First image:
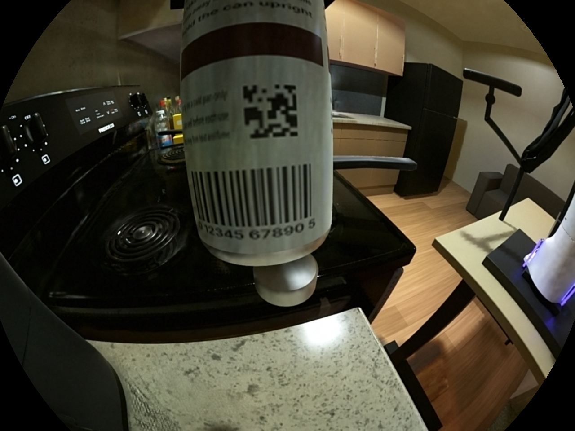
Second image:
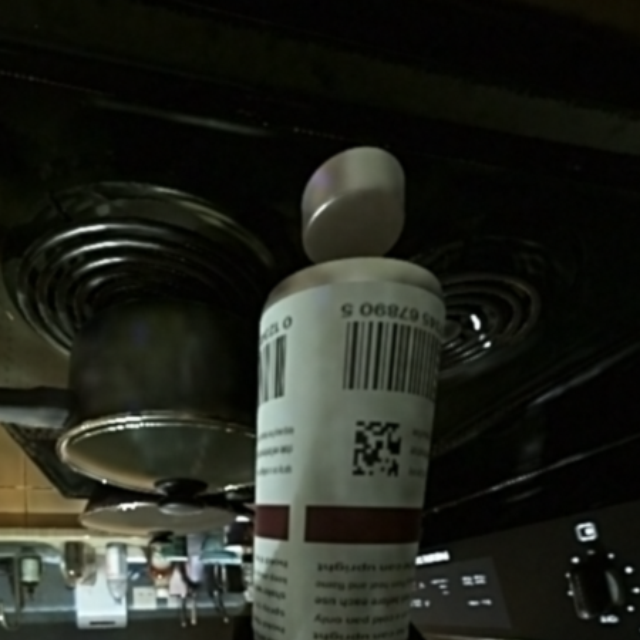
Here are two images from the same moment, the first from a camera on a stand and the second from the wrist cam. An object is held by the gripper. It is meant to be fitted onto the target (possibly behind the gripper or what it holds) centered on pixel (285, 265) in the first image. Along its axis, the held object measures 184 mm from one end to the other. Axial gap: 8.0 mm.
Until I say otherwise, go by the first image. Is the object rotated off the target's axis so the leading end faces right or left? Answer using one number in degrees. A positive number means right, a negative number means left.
3
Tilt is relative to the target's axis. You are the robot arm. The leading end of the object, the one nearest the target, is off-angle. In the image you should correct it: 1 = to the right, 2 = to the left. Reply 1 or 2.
2
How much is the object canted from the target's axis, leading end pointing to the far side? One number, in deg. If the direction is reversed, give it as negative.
-13
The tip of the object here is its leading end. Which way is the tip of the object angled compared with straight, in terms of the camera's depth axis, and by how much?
Toward the camera, 13°
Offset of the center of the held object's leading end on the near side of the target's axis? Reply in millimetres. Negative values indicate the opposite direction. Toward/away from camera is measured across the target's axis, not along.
-12
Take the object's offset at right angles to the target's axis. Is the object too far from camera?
Yes
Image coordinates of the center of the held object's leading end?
(265, 232)
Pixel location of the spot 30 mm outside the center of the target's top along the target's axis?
(287, 199)
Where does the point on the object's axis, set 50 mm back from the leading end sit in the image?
(256, 104)
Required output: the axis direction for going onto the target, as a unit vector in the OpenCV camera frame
[-0.02, 0.82, 0.57]
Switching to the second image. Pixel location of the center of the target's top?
(352, 235)
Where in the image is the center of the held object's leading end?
(350, 302)
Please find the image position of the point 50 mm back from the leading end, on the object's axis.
(338, 478)
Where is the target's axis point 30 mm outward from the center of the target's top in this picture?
(354, 350)
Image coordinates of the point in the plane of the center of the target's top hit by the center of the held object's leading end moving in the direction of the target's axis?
(349, 274)
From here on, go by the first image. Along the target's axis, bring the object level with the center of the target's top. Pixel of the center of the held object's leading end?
(266, 246)
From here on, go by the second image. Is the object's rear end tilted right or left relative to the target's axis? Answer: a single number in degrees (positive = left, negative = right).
6
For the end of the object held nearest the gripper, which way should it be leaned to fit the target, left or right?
right
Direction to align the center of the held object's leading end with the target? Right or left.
Right
